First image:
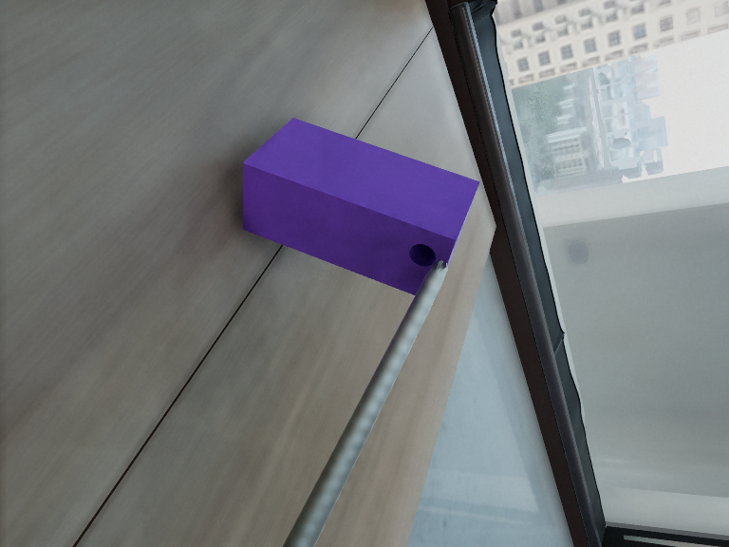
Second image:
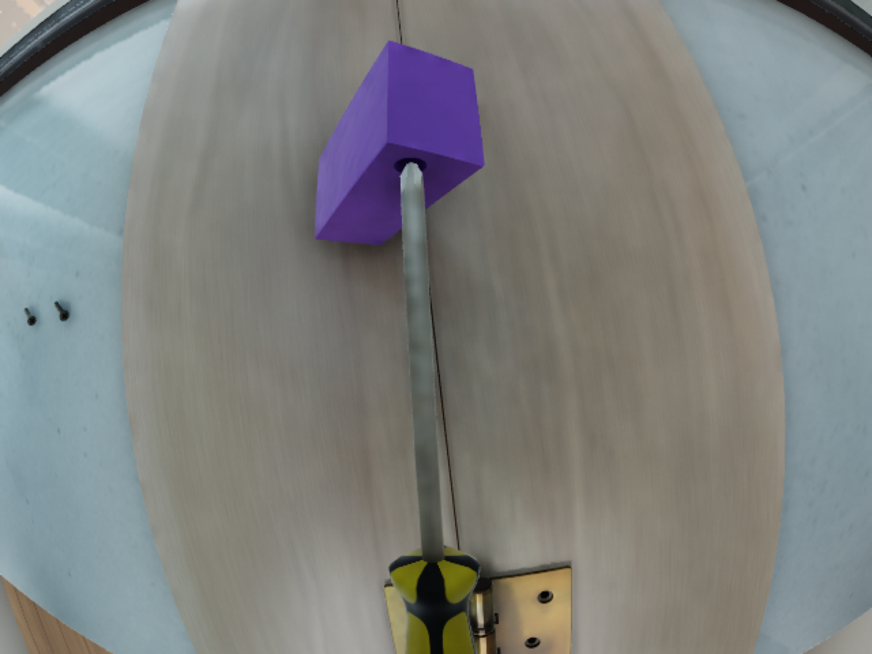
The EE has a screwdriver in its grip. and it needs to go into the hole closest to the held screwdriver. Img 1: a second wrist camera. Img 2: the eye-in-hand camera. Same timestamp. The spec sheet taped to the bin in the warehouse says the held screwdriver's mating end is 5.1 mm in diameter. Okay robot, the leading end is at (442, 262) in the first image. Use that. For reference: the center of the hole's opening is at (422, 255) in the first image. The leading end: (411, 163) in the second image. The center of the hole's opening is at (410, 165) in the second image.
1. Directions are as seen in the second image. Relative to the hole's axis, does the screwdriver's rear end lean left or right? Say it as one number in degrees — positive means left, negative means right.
-0.6
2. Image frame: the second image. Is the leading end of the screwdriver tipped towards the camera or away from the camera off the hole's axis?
towards
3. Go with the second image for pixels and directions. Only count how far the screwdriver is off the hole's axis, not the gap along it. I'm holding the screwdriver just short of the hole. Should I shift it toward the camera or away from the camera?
I should shift it away from the camera.
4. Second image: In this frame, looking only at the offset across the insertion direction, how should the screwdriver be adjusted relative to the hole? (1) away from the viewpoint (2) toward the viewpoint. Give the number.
1
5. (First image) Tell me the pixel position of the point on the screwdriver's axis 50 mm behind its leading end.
(375, 393)
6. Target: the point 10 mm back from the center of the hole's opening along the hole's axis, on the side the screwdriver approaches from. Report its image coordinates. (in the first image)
(412, 275)
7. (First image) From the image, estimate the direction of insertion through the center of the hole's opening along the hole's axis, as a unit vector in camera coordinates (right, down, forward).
[0.35, -0.60, 0.72]
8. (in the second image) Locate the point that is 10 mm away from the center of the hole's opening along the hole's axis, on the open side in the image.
(411, 201)
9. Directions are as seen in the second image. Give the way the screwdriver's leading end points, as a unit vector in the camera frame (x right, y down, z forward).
[-0.05, -1.00, 0.05]
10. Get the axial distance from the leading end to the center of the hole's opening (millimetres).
3 mm
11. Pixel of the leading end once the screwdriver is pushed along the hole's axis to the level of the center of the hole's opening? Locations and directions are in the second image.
(410, 150)
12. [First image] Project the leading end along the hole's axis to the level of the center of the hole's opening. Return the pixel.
(445, 255)
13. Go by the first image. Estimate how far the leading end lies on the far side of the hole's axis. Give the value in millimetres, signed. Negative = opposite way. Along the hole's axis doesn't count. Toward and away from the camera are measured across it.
-4
